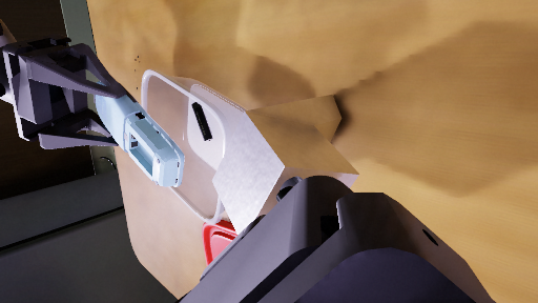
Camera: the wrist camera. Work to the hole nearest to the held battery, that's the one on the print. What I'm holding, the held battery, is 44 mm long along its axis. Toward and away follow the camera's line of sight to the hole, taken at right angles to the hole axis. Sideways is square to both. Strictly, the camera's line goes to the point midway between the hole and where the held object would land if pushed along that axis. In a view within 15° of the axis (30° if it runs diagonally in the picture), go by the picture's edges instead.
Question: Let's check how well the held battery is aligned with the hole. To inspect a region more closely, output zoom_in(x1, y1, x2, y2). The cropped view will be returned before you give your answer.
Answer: zoom_in(210, 110, 320, 220)
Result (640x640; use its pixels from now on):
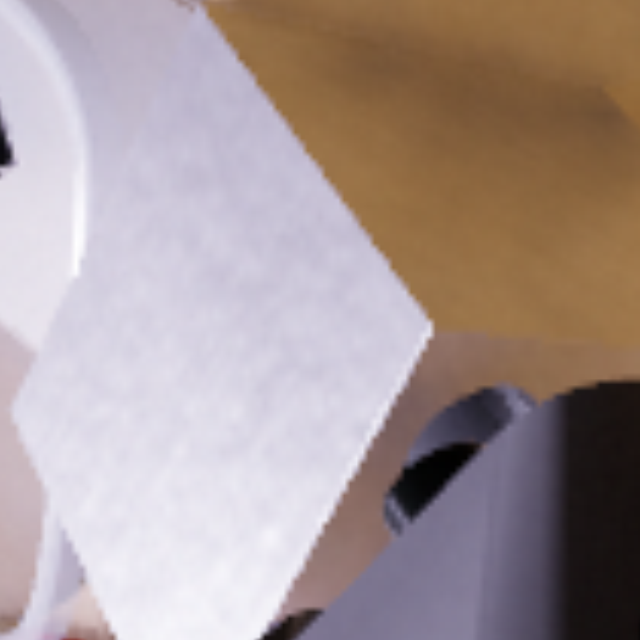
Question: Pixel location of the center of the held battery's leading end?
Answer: (427, 472)
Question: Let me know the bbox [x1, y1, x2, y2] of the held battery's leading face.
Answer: [373, 428, 479, 514]
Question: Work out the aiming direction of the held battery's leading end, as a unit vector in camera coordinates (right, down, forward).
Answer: [-0.47, -0.65, 0.60]
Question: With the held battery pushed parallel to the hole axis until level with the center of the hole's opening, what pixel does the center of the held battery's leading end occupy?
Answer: (403, 436)
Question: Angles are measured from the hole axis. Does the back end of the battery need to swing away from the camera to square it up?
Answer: No
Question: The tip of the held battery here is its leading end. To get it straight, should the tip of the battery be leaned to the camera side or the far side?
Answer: Lean it 7° to the far side.
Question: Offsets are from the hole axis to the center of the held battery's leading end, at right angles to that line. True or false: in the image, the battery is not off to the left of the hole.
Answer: False
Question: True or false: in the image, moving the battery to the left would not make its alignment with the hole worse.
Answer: False
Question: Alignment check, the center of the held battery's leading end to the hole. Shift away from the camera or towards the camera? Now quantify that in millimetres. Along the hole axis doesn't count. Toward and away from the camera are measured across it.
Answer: 6.6 mm away
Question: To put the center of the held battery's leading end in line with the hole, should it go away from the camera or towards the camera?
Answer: away
